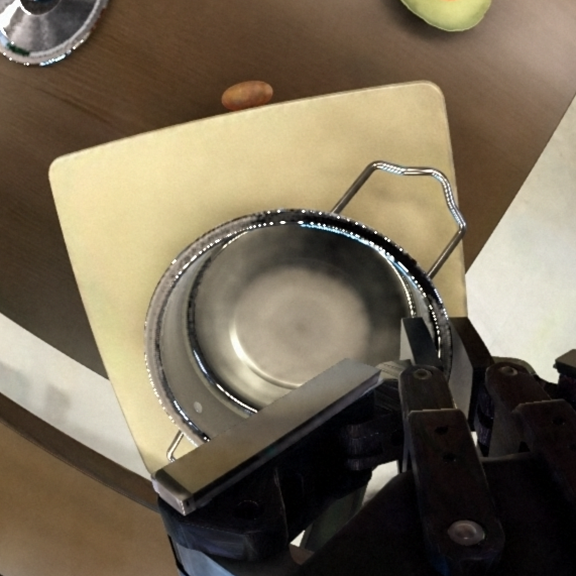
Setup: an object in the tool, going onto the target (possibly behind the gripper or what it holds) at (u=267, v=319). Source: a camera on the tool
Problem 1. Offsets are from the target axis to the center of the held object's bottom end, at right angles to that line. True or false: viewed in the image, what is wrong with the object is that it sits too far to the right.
True
